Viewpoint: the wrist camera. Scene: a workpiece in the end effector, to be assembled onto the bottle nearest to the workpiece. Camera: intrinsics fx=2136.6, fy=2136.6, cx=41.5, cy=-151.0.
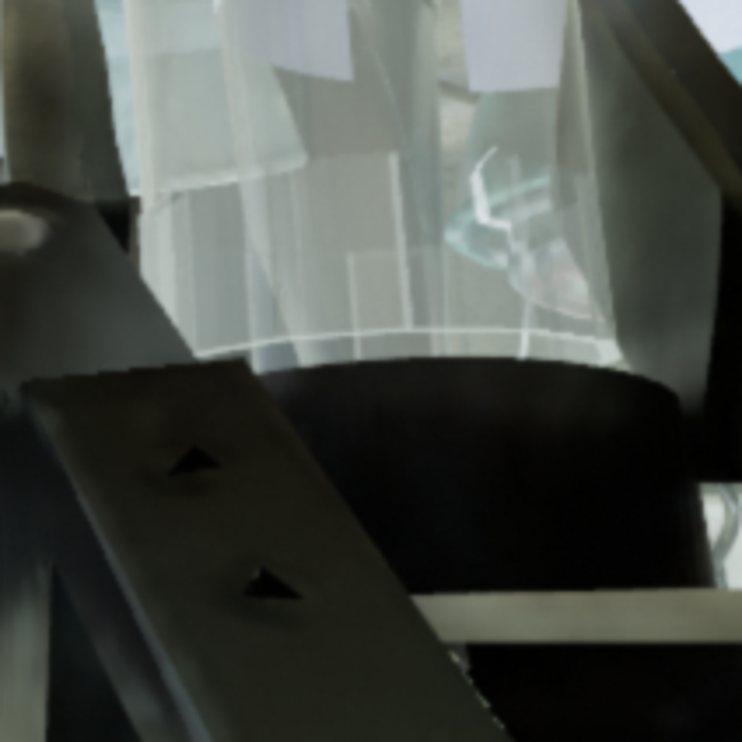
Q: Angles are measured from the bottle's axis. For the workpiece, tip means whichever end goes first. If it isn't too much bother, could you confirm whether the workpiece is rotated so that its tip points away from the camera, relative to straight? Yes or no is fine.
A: Yes
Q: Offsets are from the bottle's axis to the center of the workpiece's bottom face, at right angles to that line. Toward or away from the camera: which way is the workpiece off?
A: Toward the camera
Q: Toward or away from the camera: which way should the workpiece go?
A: Away from the camera
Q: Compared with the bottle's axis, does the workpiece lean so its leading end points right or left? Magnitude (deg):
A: 1 degree left
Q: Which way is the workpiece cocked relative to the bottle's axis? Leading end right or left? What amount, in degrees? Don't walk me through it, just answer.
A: 1 degree left
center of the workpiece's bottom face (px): [383, 432]
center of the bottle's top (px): [381, 367]
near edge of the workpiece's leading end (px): [375, 358]
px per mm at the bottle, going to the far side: 1.9
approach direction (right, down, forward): [-0.03, -0.93, 0.38]
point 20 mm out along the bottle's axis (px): [406, 651]
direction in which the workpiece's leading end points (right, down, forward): [-0.03, -0.88, 0.47]
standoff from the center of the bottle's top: 6 mm
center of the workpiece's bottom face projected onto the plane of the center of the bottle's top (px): [375, 345]
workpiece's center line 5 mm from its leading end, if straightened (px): [389, 507]
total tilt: 6 degrees
